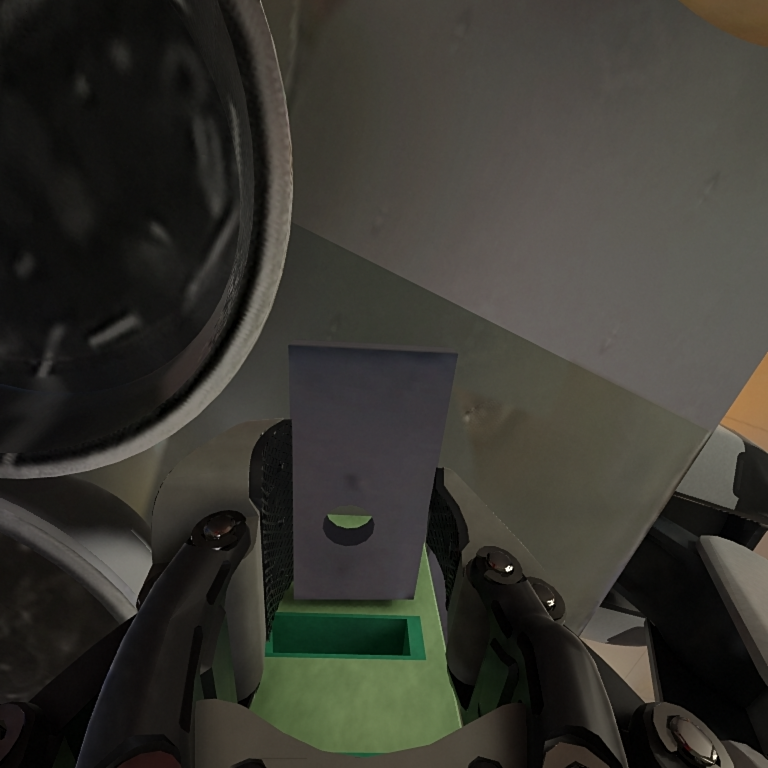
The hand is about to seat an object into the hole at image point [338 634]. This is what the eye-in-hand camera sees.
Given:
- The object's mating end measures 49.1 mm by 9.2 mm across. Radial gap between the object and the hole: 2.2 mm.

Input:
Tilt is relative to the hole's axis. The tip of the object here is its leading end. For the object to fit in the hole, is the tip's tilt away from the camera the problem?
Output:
Yes
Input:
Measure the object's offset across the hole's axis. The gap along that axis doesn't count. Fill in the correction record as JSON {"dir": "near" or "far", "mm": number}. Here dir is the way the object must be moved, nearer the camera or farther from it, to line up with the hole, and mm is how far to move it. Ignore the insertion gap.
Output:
{"dir": "near", "mm": 14}
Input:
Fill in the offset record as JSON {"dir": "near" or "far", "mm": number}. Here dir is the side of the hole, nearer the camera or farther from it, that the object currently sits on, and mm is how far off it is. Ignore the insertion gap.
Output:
{"dir": "far", "mm": 14}
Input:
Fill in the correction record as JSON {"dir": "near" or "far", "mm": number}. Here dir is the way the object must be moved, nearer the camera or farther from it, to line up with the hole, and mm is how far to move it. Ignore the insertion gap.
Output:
{"dir": "near", "mm": 14}
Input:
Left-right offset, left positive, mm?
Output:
-6 mm
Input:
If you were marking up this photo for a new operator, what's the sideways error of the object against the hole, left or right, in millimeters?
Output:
Right, 6 mm
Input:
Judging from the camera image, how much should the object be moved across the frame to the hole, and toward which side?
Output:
6 mm toward the left
